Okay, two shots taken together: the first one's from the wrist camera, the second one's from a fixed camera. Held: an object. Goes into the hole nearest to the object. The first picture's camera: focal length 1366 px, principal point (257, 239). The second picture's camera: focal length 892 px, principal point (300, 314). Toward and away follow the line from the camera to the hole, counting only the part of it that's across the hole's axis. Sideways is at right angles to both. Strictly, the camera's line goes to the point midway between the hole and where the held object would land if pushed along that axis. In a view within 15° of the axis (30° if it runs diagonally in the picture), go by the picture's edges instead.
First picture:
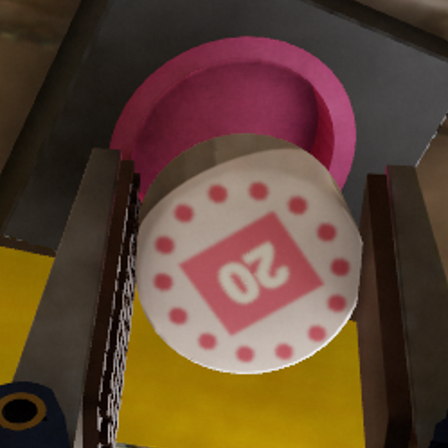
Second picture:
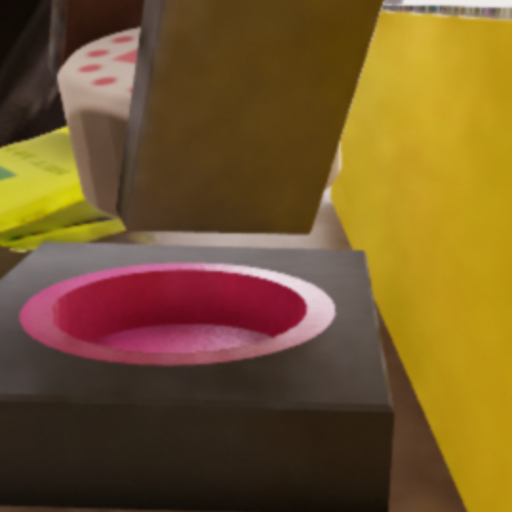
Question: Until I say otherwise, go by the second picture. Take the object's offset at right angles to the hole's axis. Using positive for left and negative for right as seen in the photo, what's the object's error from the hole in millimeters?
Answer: -4.6 mm
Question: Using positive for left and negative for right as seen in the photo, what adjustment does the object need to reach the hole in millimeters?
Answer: +4.6 mm
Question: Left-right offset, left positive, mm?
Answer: -4.6 mm
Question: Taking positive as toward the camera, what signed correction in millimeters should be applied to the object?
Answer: -2.3 mm
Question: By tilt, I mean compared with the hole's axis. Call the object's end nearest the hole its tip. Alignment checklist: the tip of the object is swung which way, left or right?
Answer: right
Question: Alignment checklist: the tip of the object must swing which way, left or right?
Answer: left
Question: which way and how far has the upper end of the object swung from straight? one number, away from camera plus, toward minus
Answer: -13°
